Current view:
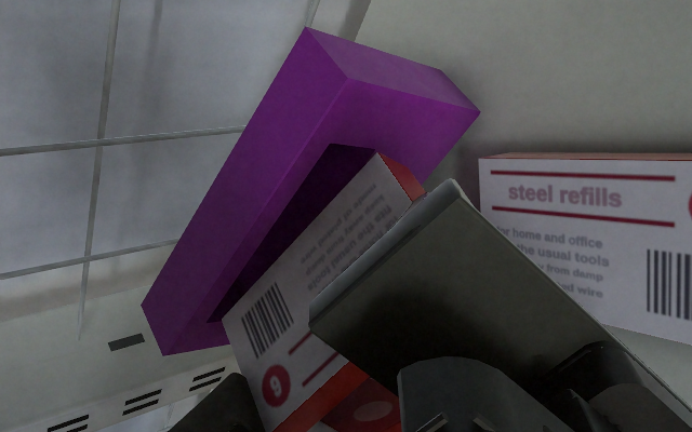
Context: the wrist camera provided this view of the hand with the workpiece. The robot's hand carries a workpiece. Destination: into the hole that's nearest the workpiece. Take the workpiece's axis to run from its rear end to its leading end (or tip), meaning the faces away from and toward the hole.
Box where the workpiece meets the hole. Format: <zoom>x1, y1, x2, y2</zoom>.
<zoom>190, 30, 590, 430</zoom>
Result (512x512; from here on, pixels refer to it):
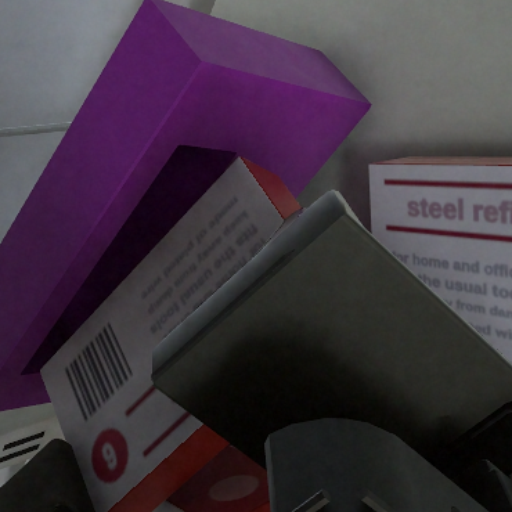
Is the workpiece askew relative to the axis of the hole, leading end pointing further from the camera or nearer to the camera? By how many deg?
7 degrees further
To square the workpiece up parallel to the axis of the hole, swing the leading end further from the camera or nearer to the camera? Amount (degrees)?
7 degrees nearer
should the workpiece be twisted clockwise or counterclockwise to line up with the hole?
counterclockwise
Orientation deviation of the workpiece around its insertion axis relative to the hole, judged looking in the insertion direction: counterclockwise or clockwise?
clockwise
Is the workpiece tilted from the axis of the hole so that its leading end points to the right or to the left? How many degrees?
4 degrees right
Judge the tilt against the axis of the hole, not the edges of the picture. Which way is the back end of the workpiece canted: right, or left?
It's canted left.
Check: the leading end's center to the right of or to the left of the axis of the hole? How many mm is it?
5.1 mm right
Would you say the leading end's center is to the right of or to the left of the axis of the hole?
Right
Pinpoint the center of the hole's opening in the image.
[121, 271]
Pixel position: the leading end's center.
[153, 276]
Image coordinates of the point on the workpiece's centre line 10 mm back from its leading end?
[172, 312]
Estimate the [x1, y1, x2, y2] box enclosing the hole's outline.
[19, 144, 237, 375]
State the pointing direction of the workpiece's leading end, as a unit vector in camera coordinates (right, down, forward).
[-0.41, -0.70, 0.58]
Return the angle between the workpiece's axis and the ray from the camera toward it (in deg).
55
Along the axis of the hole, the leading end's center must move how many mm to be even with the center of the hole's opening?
4.9 mm
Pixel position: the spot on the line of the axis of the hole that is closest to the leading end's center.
[131, 288]
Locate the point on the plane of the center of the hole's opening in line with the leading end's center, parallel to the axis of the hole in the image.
[142, 259]
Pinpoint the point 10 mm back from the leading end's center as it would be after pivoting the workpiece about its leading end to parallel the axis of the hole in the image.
[177, 313]
